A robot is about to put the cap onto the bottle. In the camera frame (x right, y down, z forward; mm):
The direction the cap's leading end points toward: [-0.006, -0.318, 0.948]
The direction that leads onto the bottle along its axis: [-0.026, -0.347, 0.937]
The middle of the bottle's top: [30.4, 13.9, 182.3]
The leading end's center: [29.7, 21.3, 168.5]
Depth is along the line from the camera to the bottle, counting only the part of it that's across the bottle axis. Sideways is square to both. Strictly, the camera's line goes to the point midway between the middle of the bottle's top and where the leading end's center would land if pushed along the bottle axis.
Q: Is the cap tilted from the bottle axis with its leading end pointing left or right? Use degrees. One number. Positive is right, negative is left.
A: 0
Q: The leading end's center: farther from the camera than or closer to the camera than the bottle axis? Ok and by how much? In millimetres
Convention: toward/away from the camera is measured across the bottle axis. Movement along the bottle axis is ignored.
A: 1.5 mm farther
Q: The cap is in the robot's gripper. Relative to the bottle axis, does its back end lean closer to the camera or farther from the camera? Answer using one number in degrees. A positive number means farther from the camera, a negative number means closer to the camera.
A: -2
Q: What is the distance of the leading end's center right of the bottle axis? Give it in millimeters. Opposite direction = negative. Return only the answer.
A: -1.9
